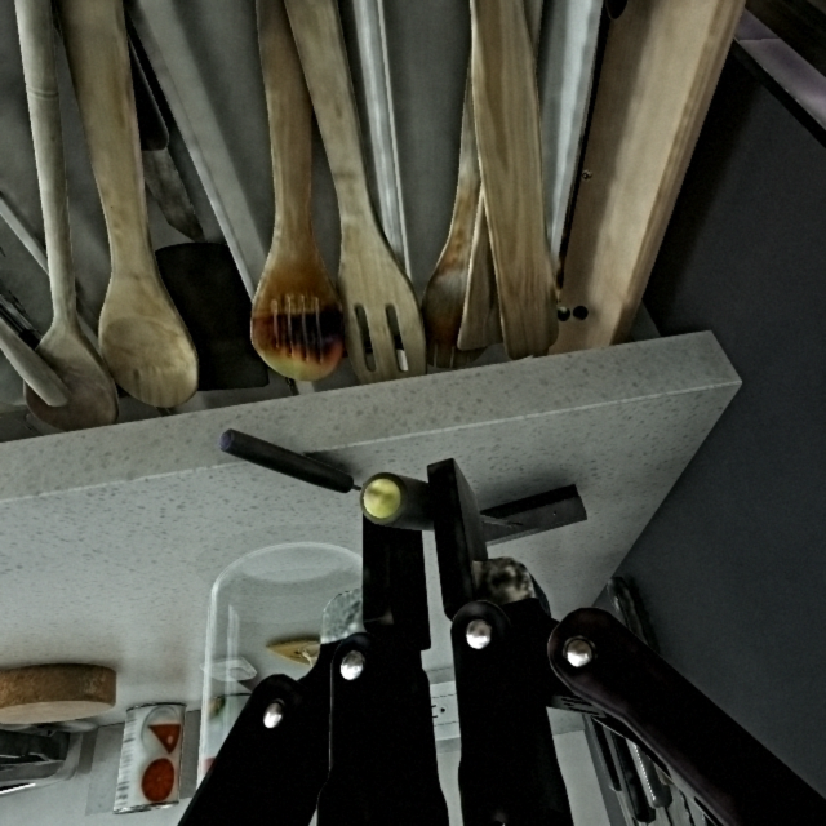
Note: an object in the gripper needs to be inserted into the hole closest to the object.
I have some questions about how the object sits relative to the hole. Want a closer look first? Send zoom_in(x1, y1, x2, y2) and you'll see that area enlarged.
zoom_in(470, 450, 600, 580)
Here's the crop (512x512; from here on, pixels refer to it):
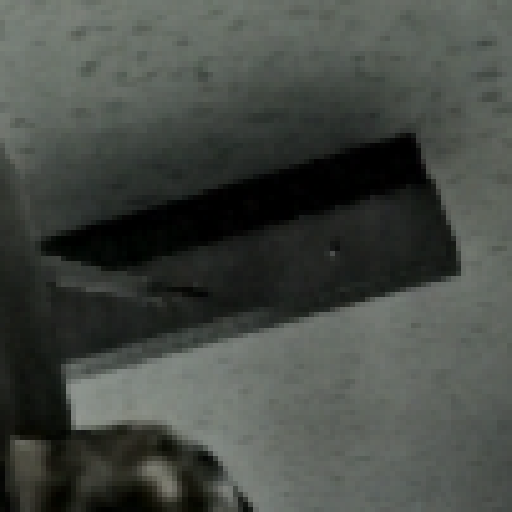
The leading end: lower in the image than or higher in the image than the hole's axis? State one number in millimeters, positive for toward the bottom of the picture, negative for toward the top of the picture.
0.7
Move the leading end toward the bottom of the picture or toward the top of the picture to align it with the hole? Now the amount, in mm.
up, 0.7 mm
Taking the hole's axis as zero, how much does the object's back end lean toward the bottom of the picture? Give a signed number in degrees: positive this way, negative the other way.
3.3
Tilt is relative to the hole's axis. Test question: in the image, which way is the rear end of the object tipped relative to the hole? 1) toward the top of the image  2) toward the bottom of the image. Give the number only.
2
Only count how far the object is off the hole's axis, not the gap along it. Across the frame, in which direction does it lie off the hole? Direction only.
right
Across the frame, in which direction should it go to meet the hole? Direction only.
left
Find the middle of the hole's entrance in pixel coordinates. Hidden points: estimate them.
[170, 294]
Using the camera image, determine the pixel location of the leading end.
[186, 297]
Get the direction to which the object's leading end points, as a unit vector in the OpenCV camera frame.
[0.30, 0.21, 0.93]
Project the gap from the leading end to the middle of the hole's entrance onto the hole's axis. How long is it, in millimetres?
Hard to tell from nearly end-on: about 0 to 24 mm. A side view would help.
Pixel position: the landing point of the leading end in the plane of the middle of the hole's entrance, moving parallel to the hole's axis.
[188, 298]
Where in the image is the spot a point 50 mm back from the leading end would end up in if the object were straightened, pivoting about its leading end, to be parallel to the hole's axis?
[137, 264]
